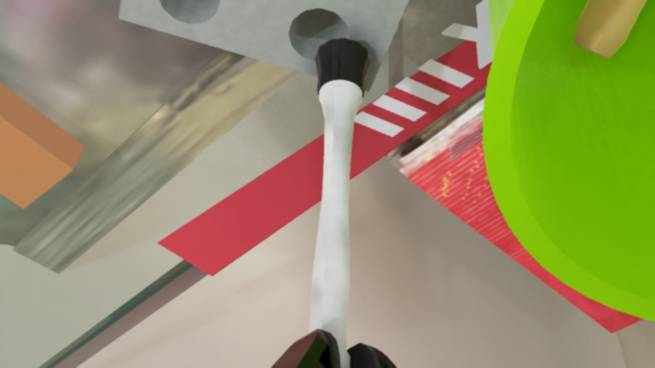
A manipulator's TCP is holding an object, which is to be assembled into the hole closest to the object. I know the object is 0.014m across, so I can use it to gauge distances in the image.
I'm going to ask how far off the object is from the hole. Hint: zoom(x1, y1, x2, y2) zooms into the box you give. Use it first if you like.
zoom(230, 0, 500, 270)
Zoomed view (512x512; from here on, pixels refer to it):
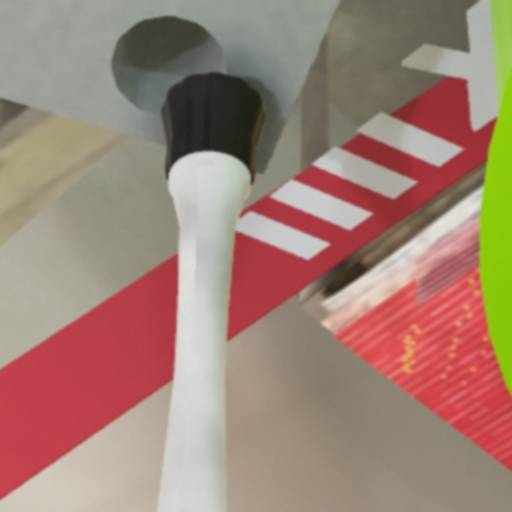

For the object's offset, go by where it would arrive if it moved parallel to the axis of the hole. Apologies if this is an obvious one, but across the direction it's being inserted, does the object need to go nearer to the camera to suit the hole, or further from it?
nearer

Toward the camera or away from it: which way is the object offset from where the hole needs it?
Away

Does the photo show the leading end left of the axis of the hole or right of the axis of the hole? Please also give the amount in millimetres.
6.6 mm right

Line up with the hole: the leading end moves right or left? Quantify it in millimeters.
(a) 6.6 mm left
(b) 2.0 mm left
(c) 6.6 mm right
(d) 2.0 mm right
a

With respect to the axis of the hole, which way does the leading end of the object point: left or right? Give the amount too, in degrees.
1° left

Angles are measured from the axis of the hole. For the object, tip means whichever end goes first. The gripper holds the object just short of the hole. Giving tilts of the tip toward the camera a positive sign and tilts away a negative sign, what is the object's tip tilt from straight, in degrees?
+14°

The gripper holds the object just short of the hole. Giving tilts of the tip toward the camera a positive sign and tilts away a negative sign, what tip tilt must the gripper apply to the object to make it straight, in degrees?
-14°

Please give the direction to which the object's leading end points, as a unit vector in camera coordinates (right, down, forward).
[0.05, -0.84, 0.55]

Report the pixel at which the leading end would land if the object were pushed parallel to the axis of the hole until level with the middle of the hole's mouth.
(214, 94)

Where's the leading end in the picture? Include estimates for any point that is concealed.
(213, 106)

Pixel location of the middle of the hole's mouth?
(168, 67)

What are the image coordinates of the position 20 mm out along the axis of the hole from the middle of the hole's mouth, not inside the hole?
(158, 152)

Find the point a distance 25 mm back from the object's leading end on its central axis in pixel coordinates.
(206, 252)

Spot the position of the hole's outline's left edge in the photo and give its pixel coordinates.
(110, 62)

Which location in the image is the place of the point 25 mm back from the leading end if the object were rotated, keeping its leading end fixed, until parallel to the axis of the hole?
(205, 217)

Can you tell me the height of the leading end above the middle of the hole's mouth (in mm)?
3.0
